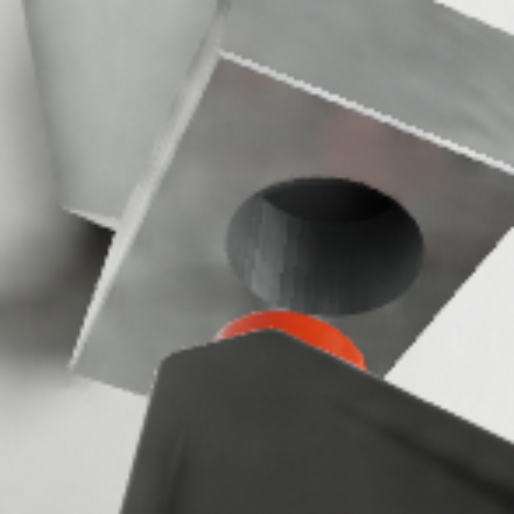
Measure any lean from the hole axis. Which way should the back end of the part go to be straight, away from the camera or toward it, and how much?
Away from the camera, 3 degrees.
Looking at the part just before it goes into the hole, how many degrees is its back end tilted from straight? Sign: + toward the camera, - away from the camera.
+3°
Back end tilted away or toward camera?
toward
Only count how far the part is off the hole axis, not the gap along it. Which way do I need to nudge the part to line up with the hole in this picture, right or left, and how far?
Right, 2.9 mm
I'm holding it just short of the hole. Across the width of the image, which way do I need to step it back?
To the right.
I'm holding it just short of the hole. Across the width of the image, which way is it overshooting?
To the left.
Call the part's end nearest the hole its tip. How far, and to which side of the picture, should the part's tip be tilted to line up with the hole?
6° to the left
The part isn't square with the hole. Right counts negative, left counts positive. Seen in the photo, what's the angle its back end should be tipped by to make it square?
-6°
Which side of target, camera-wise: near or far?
Near.
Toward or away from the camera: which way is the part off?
Toward the camera
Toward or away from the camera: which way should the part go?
Away from the camera
